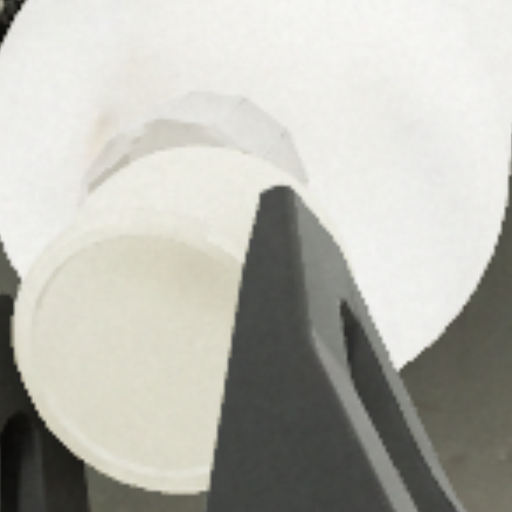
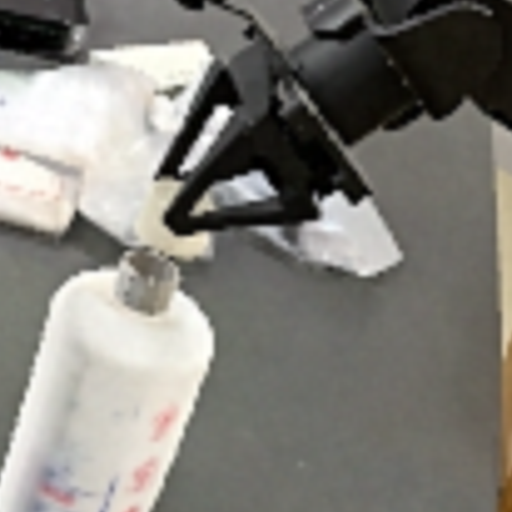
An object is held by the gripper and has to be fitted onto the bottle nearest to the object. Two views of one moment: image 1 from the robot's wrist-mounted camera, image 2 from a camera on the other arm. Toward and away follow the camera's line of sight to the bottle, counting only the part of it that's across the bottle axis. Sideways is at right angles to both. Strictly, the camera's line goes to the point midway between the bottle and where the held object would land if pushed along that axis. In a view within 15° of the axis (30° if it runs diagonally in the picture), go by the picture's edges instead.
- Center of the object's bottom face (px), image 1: (210, 284)
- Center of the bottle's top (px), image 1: (177, 223)
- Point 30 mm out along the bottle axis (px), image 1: (114, 291)
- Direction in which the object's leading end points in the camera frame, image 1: [0.30, -0.23, 0.93]
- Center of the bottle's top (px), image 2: (151, 266)
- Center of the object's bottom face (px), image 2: (169, 237)
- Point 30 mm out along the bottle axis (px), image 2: (166, 219)
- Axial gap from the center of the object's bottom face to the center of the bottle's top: 16 mm
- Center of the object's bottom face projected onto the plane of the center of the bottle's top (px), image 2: (161, 262)
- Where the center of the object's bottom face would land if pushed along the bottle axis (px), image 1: (236, 248)
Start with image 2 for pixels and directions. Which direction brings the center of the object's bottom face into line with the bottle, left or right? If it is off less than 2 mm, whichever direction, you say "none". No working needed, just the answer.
Left
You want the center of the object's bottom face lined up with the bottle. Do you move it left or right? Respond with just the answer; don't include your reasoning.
Left
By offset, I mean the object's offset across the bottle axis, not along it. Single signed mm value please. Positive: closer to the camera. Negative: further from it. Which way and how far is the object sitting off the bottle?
-8
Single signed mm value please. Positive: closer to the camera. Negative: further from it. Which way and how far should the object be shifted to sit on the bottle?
8
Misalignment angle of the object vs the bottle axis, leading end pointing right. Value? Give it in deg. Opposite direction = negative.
-1
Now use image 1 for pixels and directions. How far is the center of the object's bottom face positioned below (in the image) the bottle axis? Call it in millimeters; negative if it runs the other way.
3
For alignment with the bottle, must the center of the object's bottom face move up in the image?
Yes
